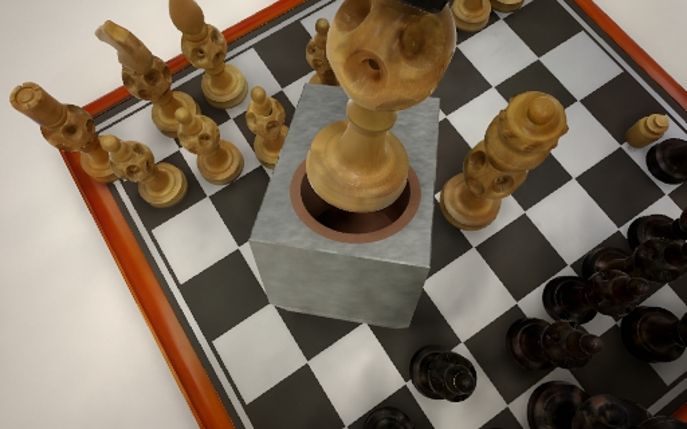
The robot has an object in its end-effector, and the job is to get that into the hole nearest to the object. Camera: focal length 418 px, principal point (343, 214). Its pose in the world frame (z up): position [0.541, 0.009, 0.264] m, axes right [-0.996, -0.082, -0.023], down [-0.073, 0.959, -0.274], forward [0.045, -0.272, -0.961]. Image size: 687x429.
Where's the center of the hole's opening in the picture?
(355, 188)
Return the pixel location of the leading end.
(356, 171)
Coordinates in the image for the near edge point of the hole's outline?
(353, 234)
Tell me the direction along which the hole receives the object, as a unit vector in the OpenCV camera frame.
[-0.01, 0.58, 0.81]
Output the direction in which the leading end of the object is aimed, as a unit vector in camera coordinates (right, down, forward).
[-0.14, 0.52, 0.84]
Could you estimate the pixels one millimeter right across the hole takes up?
2.7
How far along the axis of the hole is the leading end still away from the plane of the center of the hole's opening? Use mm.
9 mm
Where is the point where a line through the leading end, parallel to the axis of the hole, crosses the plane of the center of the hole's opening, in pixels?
(355, 188)
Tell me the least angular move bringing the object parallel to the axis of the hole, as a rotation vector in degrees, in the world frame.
[3, 7, 3]
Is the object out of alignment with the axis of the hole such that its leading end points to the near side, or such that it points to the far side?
far side
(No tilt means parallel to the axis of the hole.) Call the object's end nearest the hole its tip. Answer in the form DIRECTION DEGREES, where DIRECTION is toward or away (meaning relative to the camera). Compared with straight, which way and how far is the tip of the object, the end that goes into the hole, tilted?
away 4
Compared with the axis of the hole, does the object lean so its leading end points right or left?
left
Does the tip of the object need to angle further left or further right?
Further right
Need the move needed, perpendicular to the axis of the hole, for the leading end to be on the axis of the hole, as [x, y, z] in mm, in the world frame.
[0.0, -0.2, -0.1]
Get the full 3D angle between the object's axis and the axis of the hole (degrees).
9°
